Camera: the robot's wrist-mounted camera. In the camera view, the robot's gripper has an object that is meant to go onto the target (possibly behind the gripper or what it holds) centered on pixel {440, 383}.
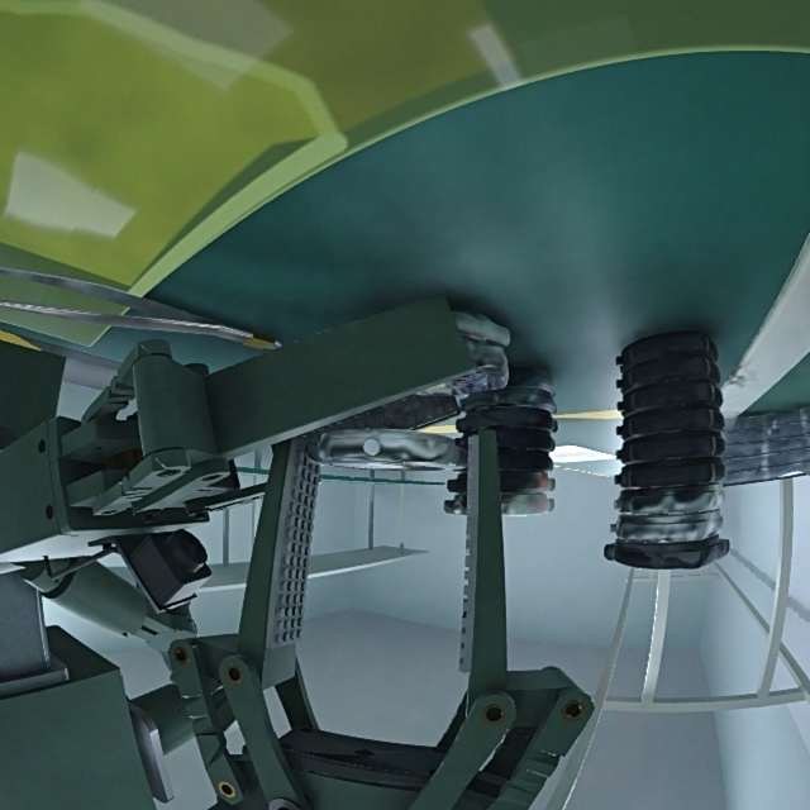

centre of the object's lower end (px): x=388, y=438
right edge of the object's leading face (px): x=455, y=439
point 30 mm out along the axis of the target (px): x=440, y=470
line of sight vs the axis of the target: 75°
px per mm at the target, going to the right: 2.9
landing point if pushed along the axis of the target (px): x=390, y=377
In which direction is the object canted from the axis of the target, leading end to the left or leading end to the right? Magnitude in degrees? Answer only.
1° right
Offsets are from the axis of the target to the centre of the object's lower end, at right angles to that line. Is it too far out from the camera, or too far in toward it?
Too far in toward the camera, 6.6 mm.
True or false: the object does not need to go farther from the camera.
False
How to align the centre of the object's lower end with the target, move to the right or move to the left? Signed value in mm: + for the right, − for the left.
17.2
